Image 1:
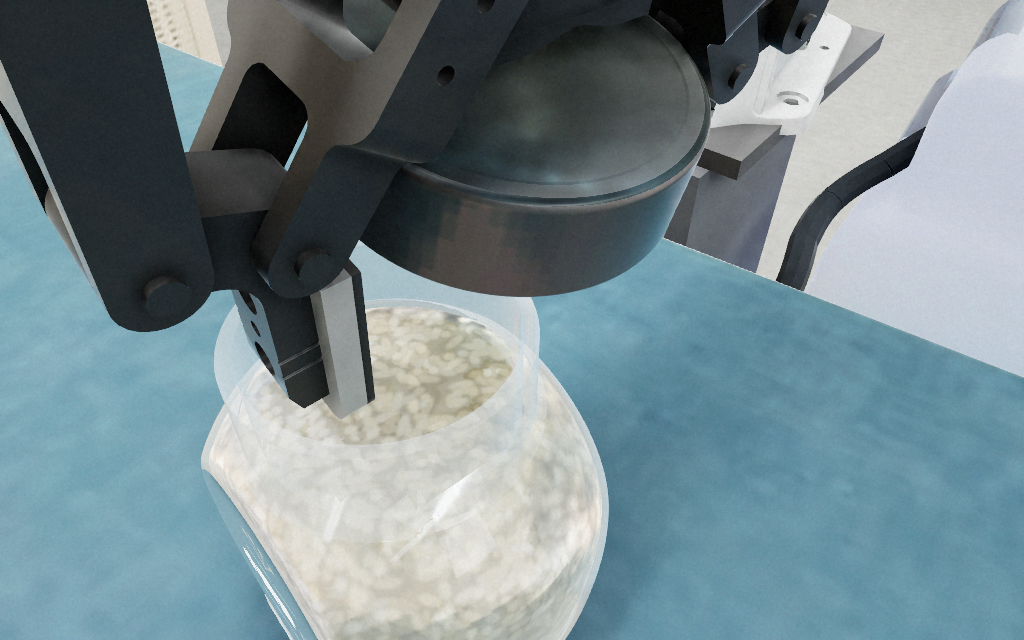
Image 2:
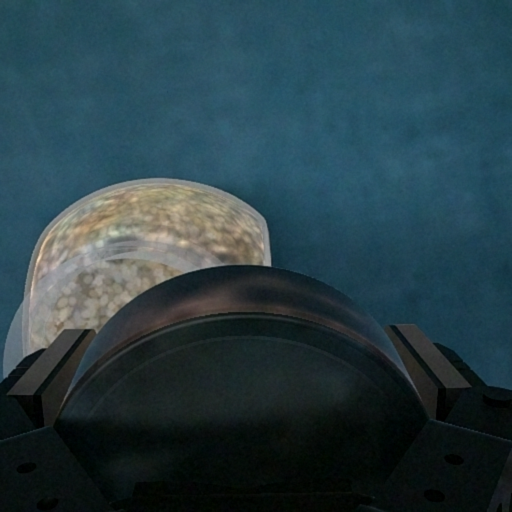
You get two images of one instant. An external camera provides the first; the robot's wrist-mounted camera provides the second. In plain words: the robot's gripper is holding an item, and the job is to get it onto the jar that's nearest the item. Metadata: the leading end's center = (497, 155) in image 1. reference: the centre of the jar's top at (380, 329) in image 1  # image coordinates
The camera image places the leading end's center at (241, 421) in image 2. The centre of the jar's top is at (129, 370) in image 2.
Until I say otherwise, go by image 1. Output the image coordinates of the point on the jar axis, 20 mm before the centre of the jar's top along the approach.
(366, 244)
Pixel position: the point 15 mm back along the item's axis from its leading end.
(511, 85)
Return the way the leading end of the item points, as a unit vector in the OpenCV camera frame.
[-0.18, 0.60, 0.78]
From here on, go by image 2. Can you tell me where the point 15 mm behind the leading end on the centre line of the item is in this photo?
(243, 472)
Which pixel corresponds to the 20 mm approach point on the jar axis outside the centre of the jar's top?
(111, 397)
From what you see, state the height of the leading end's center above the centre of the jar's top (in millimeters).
28.2 mm
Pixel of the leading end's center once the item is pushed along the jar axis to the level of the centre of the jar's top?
(242, 379)
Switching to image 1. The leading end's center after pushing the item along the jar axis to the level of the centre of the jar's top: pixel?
(498, 277)
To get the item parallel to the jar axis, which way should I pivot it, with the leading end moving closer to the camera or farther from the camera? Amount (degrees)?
Closer, 11°
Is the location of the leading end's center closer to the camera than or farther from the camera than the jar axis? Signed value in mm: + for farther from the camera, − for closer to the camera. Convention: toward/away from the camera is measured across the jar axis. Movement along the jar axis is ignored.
12.8
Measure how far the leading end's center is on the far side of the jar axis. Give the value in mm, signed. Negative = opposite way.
12.8
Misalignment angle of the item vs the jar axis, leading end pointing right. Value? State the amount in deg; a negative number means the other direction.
-9
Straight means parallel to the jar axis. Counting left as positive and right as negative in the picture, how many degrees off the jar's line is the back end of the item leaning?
-9°
